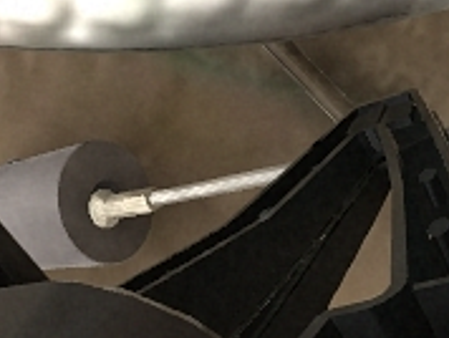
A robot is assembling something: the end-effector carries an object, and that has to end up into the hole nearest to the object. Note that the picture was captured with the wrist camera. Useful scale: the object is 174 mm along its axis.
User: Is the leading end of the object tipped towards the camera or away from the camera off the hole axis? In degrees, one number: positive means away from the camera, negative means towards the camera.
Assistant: -0.2
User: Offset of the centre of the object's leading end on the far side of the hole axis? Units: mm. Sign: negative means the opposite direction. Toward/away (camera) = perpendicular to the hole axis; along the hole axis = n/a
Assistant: -4.4
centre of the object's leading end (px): (99, 209)
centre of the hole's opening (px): (108, 201)
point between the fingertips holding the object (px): (390, 128)
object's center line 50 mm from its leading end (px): (272, 175)
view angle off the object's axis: 40.1°
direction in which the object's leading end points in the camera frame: [-0.65, 0.20, 0.73]
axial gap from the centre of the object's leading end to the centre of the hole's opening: 1.7 mm
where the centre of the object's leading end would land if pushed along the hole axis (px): (95, 210)
